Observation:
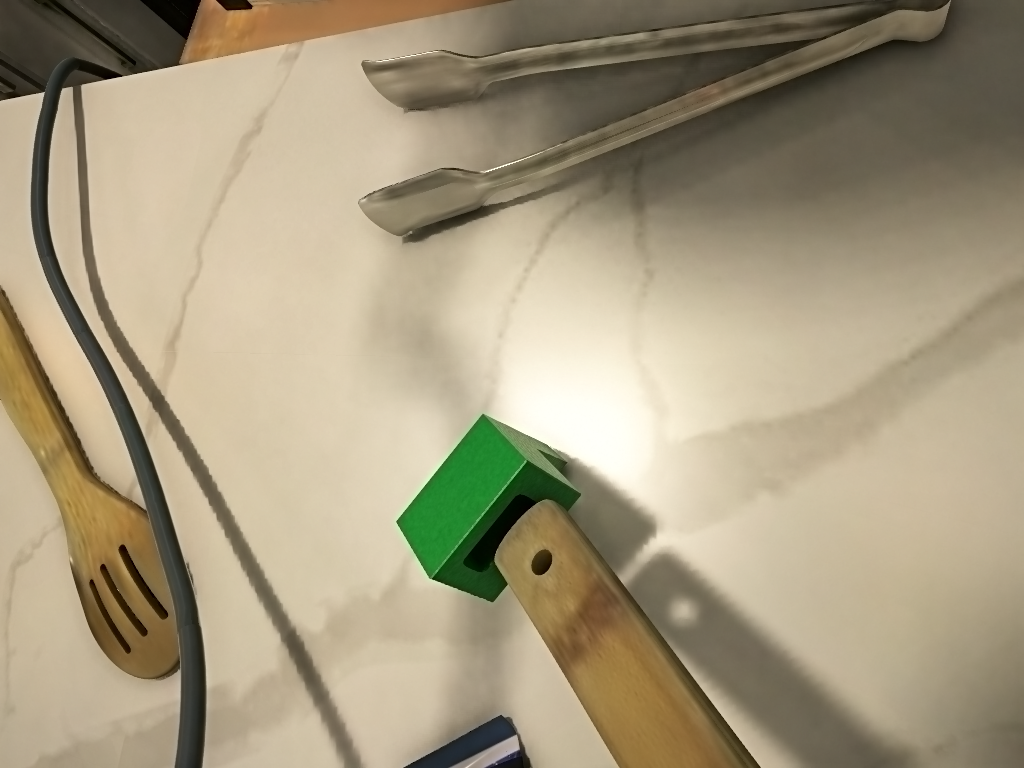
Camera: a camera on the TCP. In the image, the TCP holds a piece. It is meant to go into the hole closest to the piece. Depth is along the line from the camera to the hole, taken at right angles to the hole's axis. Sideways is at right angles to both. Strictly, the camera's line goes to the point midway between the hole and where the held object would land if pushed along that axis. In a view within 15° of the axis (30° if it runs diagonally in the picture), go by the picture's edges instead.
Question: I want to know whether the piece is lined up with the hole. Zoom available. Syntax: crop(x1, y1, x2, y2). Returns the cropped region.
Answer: crop(350, 348, 770, 768)
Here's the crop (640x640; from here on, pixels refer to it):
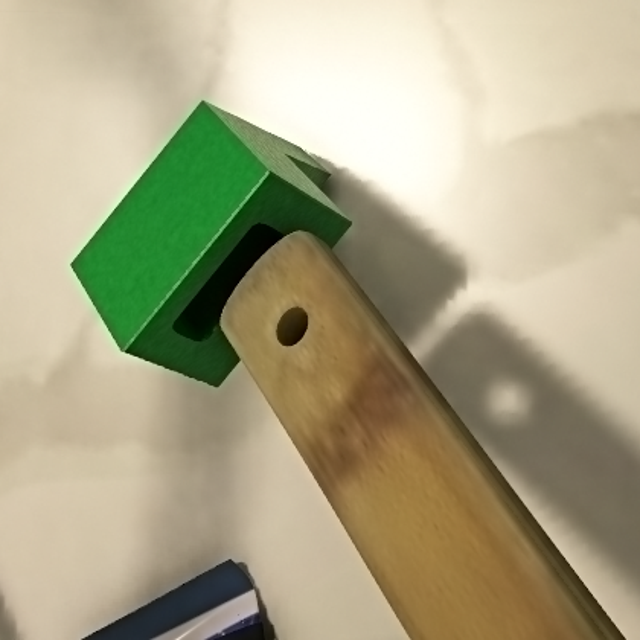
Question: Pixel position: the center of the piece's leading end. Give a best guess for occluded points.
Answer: [263, 272]
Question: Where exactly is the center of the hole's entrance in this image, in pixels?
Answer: [230, 283]
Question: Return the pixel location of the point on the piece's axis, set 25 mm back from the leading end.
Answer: [320, 356]
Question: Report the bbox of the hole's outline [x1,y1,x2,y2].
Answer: [167, 219, 290, 344]
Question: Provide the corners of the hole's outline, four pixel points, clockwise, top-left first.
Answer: [257, 219], [290, 238], [203, 344], [167, 329]
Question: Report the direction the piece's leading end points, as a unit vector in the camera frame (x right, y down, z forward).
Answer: [-0.39, -0.41, 0.82]
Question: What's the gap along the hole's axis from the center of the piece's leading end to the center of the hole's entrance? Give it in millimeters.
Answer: 3 mm
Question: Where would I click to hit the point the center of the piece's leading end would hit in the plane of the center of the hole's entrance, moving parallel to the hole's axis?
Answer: [256, 265]
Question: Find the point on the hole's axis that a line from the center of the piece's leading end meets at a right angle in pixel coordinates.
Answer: [236, 291]
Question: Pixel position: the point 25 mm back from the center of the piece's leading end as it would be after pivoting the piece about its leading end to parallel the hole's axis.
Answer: [332, 357]
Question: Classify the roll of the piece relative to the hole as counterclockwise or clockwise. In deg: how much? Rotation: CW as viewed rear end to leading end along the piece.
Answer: 0 deg
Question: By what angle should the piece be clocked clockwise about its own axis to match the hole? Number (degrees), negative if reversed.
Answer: 0
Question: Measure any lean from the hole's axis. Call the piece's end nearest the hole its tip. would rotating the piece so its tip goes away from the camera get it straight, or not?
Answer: no
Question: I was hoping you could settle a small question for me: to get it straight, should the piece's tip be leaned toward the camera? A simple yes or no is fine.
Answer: Yes
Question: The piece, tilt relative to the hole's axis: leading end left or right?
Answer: right
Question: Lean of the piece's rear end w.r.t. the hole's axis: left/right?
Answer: left
